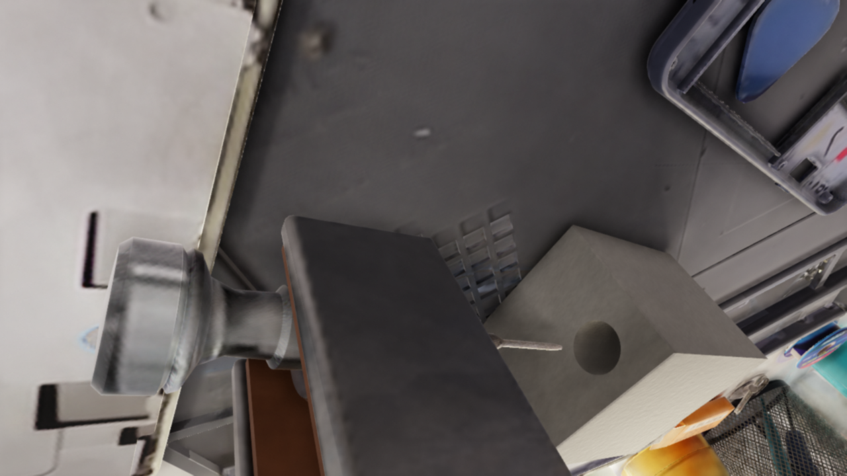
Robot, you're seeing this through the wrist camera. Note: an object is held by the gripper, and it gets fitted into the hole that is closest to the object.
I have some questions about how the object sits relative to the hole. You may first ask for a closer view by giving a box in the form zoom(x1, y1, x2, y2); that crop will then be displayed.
zoom(420, 180, 670, 430)
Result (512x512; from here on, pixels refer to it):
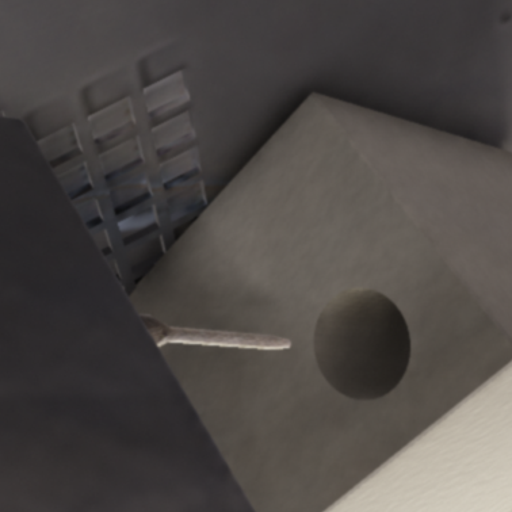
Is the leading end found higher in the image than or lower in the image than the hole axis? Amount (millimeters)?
lower, 0.6 mm
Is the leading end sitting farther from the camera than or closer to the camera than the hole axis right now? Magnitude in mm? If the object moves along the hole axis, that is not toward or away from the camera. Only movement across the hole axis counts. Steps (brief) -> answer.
Leading end at (289, 343), hole at (360, 343)
Gap along the axis ≈ 21.4 mm
Pushed straight in, it lands at (393, 350)
Its miss has a component of 32.9 px closer to the camera
Scale that way ≈ 7.0 px/mm
Offset = 32.9 / 7.0 = 4.7 mm
So: closer, 4.7 mm
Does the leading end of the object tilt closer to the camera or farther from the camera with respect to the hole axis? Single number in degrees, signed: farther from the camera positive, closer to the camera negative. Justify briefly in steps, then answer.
If it were straight, the object would be seen about 36° from end-on
It's seen about 43° from end-on
Its tail end leans 43 - 36 = 7° farther from the camera, so its leading end points closer to the camera
So: -7
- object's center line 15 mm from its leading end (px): (190, 335)
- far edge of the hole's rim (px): (313, 340)
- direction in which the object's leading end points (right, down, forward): [0.84, 0.17, 0.51]
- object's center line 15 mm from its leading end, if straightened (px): (202, 338)
